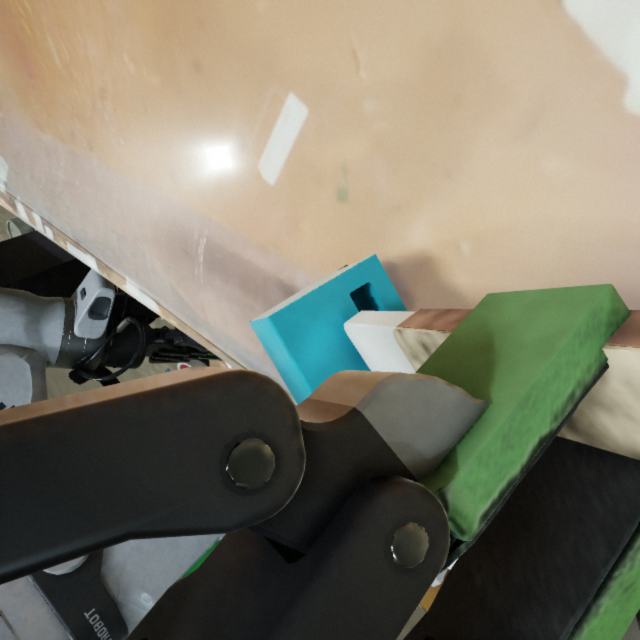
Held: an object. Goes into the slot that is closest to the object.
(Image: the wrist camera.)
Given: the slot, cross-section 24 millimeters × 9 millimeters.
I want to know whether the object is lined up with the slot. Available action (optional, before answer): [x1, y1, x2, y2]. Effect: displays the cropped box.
[250, 220, 490, 460]
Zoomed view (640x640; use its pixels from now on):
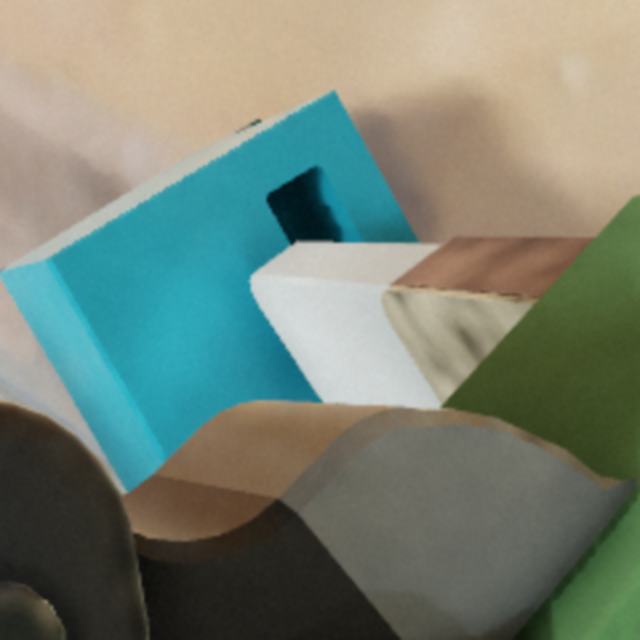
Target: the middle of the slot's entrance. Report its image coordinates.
[336, 258]
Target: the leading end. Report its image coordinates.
[310, 330]
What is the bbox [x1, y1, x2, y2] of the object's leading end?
[243, 248, 375, 412]
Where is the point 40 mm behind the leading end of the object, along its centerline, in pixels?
[459, 358]
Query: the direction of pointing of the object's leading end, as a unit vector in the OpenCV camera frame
[-0.28, -0.02, 0.96]
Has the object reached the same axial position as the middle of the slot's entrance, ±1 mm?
no
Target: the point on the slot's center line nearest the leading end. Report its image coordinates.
[348, 257]
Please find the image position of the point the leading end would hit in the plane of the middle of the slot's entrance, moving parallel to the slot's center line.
[299, 330]
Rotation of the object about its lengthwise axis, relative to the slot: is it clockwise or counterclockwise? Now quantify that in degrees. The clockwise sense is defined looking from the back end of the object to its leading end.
counterclockwise, 5°
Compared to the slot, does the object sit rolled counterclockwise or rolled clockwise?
counterclockwise
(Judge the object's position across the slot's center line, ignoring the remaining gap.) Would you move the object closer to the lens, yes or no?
No
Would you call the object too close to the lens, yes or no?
Yes
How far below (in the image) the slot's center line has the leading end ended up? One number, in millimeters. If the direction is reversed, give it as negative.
9.1
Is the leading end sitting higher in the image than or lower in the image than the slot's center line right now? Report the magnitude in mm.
lower, 9.1 mm
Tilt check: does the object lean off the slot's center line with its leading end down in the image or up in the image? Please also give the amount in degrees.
up, 4°
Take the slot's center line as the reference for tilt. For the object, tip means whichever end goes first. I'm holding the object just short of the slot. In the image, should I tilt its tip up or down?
Down
